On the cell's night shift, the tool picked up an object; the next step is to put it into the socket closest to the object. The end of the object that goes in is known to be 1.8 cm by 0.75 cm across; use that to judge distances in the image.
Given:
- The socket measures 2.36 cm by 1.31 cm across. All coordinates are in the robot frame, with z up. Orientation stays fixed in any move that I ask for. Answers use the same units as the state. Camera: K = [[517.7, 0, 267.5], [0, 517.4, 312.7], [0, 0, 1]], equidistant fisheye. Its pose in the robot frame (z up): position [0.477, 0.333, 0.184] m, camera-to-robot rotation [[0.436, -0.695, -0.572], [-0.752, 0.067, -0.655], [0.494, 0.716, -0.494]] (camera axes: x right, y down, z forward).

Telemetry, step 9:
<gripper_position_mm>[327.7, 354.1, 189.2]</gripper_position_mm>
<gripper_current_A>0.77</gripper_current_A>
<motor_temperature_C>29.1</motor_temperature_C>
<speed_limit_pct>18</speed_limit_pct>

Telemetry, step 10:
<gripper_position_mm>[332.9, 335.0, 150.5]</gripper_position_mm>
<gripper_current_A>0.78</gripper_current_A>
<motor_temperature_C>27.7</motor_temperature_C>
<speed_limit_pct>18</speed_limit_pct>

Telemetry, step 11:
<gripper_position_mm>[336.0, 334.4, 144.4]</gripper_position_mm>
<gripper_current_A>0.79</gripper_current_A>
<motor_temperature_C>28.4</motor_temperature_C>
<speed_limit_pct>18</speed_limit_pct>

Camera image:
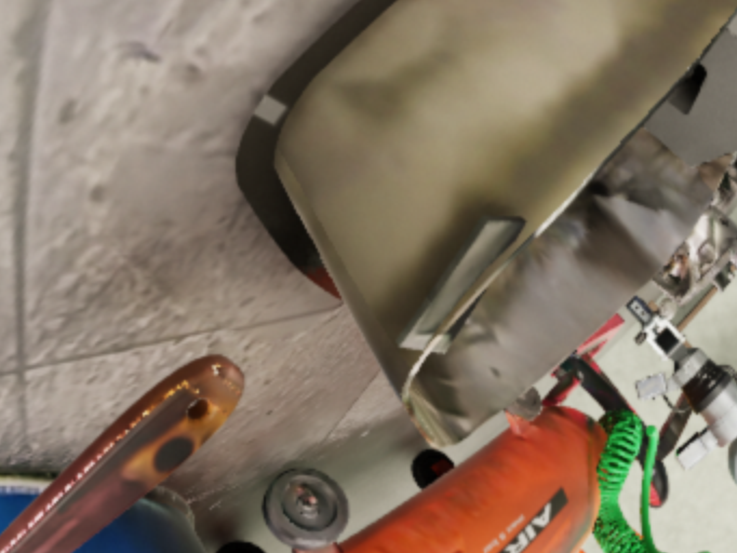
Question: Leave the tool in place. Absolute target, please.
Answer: [336.0, 334.4, 144.4]

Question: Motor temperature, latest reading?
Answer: 28.4 C

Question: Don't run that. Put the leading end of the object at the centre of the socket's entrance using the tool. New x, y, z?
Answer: [461.6, 191.8, 144.6]
